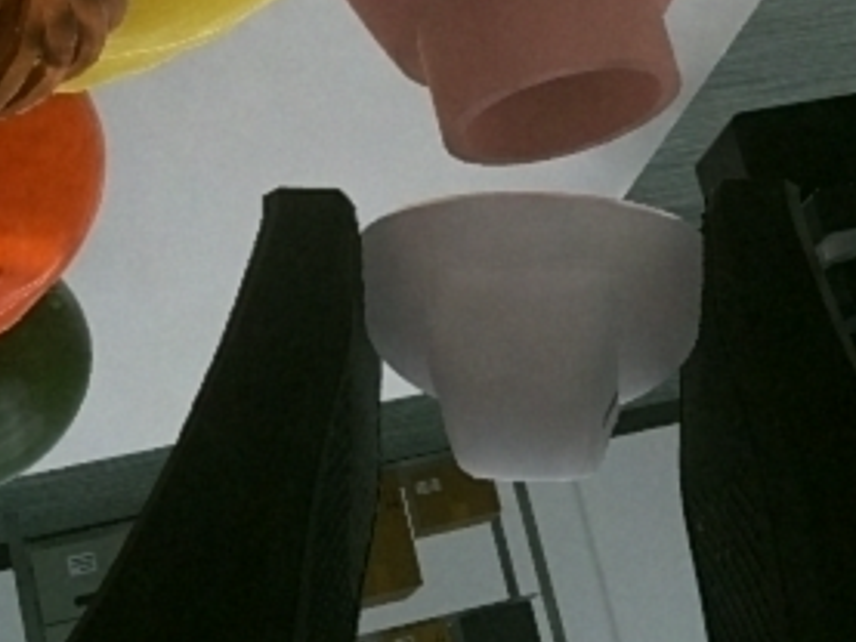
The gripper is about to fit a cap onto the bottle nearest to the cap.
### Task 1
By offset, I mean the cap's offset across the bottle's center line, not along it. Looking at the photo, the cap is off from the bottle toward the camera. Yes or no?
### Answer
No

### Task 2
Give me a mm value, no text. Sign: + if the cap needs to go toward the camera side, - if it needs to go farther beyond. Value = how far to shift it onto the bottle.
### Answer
7.8

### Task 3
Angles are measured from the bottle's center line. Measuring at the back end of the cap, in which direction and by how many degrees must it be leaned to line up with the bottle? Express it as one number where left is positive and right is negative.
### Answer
-16°

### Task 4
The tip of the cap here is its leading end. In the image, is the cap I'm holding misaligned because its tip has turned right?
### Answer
Yes
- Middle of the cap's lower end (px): [534, 238]
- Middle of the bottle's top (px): [563, 115]
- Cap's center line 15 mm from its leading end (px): [529, 421]
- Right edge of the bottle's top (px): [683, 82]
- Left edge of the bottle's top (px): [444, 149]
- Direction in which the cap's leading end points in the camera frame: [0.03, -0.97, 0.22]
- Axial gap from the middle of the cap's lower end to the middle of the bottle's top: 6.6 mm
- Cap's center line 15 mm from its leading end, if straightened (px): [581, 414]
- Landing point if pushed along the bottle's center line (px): [514, 164]
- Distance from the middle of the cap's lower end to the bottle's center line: 9.2 mm
